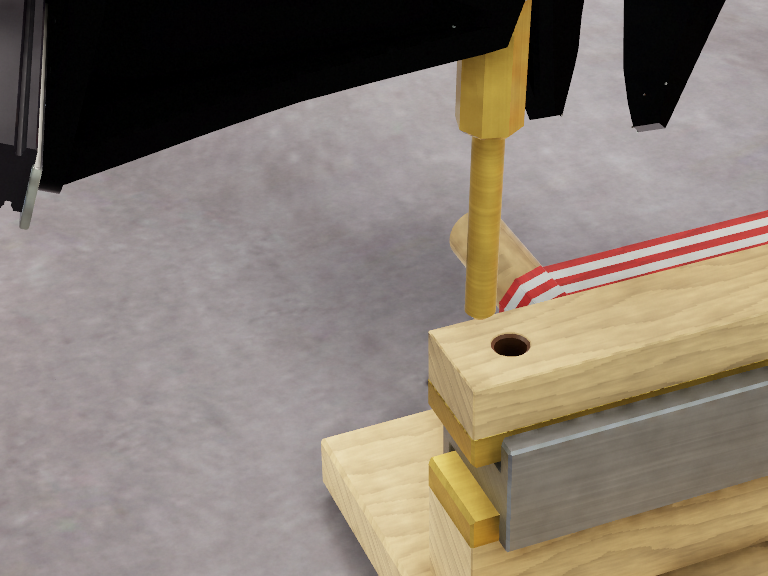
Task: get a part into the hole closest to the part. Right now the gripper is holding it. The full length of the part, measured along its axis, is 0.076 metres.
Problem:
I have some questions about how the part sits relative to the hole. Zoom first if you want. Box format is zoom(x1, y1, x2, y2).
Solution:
zoom(360, 150, 640, 430)
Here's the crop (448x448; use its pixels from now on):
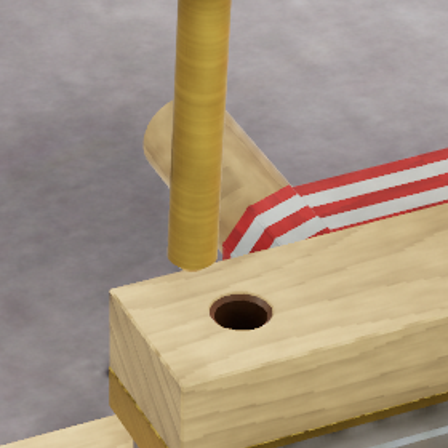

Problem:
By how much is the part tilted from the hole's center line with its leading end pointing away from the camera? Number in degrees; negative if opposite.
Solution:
2

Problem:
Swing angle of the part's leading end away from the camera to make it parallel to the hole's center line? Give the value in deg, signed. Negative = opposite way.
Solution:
-2

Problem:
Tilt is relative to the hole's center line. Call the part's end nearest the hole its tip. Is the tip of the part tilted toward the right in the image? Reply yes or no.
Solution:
no

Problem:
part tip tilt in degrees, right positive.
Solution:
-2

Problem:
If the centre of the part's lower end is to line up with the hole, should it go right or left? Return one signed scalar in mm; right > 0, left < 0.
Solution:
6.1

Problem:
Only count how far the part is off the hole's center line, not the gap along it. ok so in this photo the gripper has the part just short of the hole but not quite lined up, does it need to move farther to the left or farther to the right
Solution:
farther to the right

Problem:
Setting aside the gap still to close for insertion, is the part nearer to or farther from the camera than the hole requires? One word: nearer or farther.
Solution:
nearer

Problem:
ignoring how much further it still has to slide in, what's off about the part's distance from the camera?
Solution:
it's too close
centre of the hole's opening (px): (241, 310)
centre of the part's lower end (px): (191, 263)
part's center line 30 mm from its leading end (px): (202, 52)
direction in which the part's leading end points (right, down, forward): [-0.01, 0.80, 0.59]
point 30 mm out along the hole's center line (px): (246, 103)
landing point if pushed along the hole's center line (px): (190, 337)
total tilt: 3 deg
